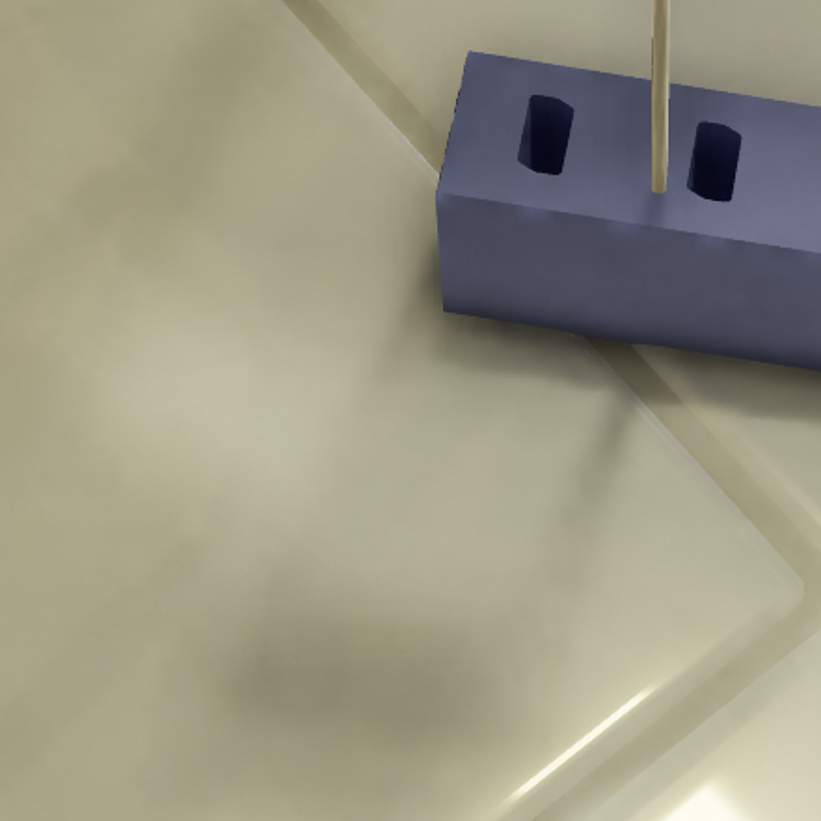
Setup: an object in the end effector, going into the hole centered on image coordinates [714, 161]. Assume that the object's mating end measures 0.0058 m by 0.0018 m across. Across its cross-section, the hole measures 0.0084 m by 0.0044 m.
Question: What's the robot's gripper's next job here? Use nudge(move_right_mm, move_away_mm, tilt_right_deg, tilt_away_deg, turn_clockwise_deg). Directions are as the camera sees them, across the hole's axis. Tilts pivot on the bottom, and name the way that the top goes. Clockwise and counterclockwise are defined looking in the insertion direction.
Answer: nudge(5.1, 4.8, 1, -1, 6)

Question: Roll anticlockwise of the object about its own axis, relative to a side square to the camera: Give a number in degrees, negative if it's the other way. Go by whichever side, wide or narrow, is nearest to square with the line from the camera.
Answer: 0

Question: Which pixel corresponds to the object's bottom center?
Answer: (660, 171)

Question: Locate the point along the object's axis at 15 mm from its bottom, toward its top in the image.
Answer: (664, 86)

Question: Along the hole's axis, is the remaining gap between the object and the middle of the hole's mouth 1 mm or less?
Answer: no

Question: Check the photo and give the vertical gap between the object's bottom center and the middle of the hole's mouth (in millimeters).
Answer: 5.8

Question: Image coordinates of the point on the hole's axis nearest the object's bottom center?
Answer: (718, 131)

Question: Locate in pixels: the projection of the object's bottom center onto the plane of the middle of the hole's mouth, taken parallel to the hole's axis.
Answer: (657, 200)
